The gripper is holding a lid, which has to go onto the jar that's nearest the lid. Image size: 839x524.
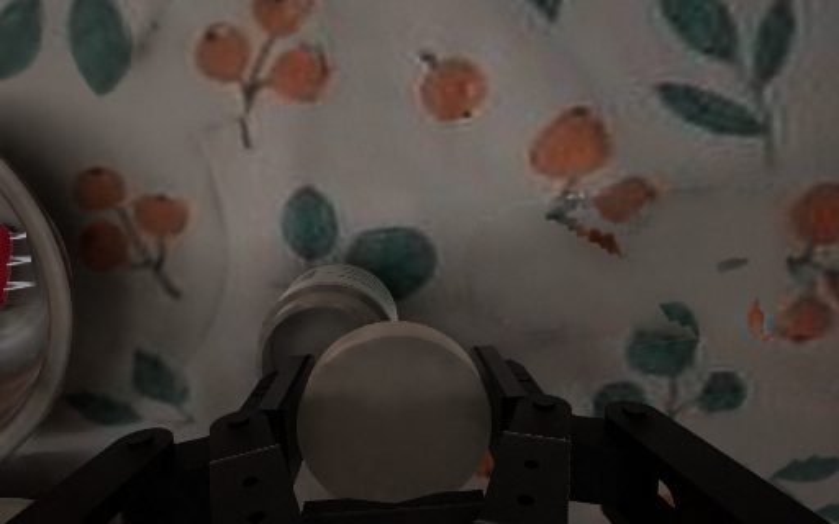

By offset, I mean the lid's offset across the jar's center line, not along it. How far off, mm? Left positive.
-23.0 mm
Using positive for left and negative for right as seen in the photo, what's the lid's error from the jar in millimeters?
-23.0 mm
